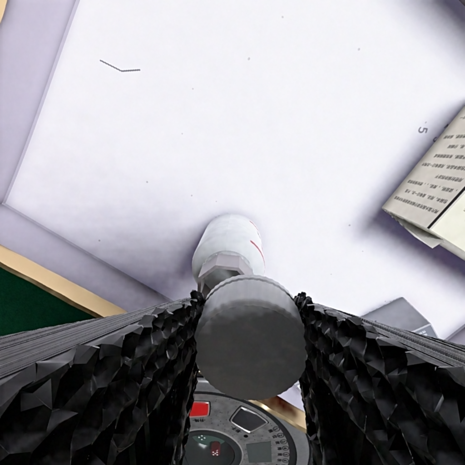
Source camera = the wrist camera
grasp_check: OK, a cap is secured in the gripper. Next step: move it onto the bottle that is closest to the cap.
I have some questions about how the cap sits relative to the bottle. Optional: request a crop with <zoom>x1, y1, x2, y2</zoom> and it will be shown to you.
<zoom>150, 200, 340, 390</zoom>
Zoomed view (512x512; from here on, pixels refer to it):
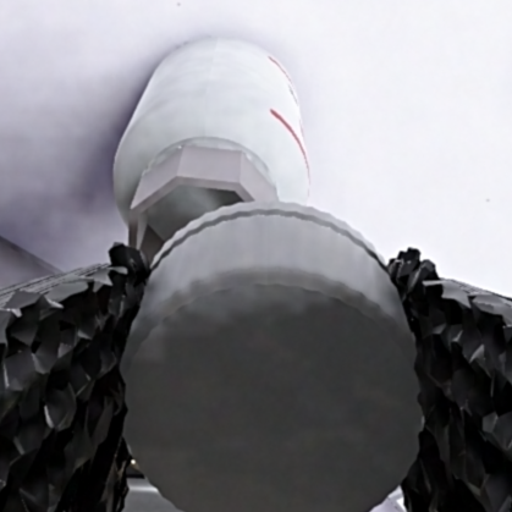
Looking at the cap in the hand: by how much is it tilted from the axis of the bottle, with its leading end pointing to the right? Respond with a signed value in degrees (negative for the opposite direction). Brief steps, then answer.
Leading end at x=269, y=320
10 mm back along its center line: x=269, y=379
If it were straight, that would be at x=270, y=387
The difference has a component of 1.9 px to the left
At about 10.15 px/mm, that's 1.9 / 10.15 = 0.2 mm
Its back end leans asin(0.2 / 10) = 1° that way, so its leading end points to the right
Answer: 1
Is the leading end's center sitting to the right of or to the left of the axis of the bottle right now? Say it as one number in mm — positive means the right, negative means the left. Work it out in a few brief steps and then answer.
Leading end at x=269, y=320, bottle at x=201, y=245
Gap along the axis ≈ 25.3 mm
Pushed straight on, it lands at x=266, y=207
Its miss has a component of 62.3 px to the right
Scale that way ≈ 6.6 px/mm
Offset = 62.3 / 6.6 = 9.4 mm
Answer: 9.4
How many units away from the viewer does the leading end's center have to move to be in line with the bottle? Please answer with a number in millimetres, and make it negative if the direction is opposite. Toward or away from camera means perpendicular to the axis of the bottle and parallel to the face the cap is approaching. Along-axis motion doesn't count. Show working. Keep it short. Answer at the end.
Leading end at x=269, y=320, bottle at x=201, y=245
Gap along the axis ≈ 25.3 mm
Pushed straight on, it lands at x=266, y=207
Its miss has a component of 42.5 px toward the viewer
Scale that way ≈ 5.75 px/mm
Offset = 42.5 / 5.75 = 7.4 mm
Answer: 7.4
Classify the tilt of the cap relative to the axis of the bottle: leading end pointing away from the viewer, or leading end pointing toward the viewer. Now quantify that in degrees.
Away, 5°
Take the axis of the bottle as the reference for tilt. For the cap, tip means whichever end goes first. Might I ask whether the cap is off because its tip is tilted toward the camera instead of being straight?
No
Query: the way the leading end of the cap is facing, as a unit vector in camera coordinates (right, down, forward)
[0.07, -0.24, 0.97]
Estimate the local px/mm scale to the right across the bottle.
6.5
